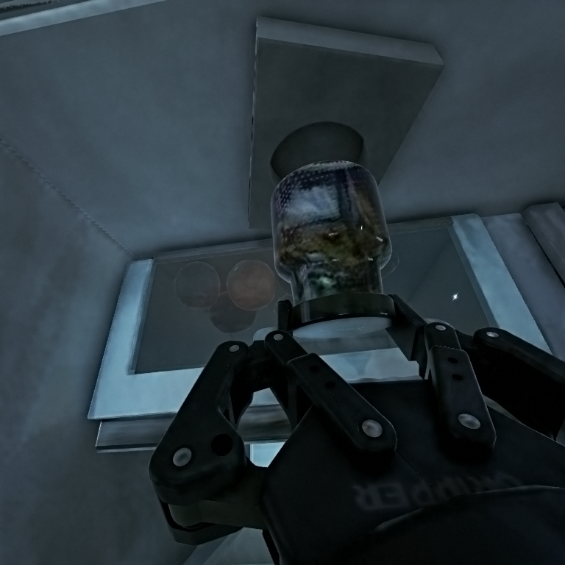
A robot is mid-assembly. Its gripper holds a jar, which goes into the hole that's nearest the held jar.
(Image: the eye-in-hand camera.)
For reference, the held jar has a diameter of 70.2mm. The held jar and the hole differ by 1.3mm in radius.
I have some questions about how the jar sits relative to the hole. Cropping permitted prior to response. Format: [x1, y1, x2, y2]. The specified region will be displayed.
[160, 10, 490, 340]
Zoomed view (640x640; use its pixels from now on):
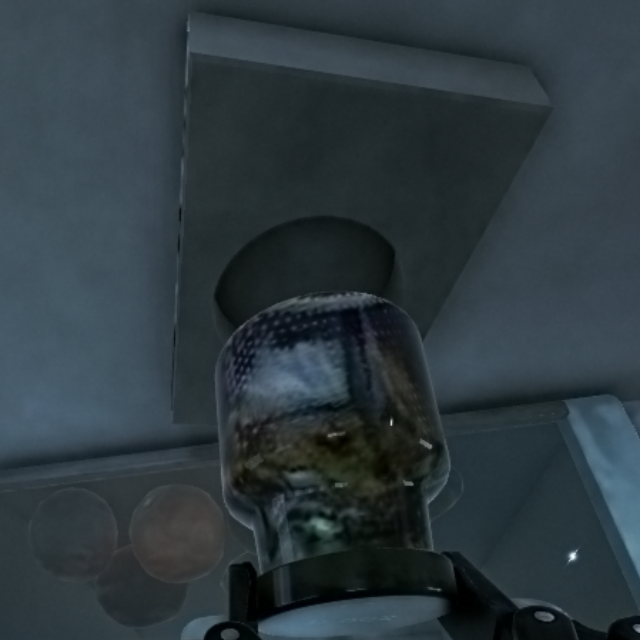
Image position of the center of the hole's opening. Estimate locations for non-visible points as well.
(307,309)
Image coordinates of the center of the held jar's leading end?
(314,362)
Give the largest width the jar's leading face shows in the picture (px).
199 px
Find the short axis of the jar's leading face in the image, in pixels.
123 px
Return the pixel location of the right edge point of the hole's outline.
(405,286)
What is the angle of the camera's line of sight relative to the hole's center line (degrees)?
40.7°
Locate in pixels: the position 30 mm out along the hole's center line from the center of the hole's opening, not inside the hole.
(316,367)
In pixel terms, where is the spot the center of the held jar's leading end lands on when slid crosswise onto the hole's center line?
(317,371)
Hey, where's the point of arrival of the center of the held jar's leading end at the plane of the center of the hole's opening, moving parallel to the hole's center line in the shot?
(304,300)
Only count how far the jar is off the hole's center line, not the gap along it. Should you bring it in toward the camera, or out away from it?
Out away from it
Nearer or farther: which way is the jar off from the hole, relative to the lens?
Nearer
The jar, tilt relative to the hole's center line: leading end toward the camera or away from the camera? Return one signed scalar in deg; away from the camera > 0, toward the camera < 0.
-7.5
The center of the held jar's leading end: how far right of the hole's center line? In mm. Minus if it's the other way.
-0.4
